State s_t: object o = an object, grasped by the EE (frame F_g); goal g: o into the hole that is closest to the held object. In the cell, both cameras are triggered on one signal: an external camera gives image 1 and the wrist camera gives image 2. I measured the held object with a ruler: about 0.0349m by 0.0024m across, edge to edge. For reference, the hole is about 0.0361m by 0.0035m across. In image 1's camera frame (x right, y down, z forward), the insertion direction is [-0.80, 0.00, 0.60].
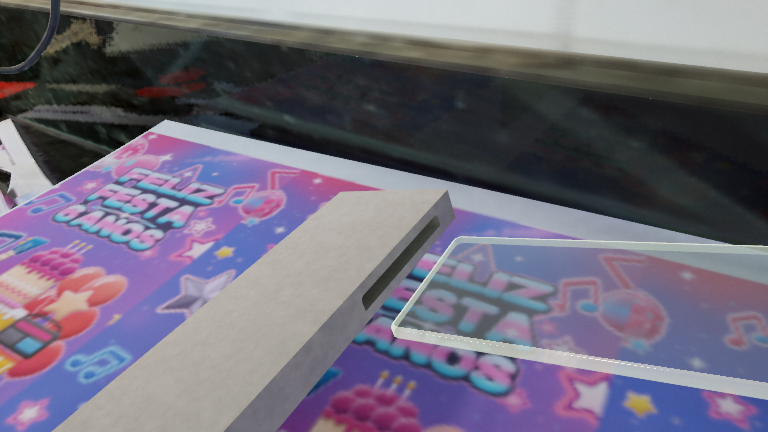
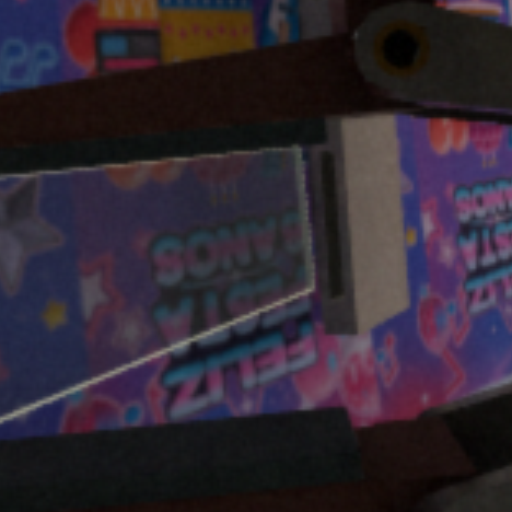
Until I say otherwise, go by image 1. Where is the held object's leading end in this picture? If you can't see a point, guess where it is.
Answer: [425, 281]

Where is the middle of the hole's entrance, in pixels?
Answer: [404, 258]

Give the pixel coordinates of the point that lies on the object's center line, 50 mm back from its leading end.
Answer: [666, 302]

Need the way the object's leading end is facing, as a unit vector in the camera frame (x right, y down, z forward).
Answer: [-0.81, -0.01, 0.59]

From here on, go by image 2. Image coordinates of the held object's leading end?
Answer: [304, 216]

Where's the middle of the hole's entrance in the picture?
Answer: [331, 225]

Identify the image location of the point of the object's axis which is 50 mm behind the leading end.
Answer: [193, 245]

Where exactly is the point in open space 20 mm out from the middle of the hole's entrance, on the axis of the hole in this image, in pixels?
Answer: [296, 234]

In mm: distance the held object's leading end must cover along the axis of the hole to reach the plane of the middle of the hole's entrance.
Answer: 6 mm

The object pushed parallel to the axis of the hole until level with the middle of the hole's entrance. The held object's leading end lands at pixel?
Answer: [315, 214]

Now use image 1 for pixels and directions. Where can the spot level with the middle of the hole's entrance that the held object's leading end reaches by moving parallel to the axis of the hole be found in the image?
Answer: [403, 279]

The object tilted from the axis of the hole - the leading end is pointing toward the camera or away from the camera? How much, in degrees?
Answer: toward, 1 deg

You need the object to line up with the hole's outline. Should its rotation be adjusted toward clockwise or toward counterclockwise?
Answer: It should be adjusted toward clockwise.

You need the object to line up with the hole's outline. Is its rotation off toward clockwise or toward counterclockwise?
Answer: It's off toward counterclockwise.
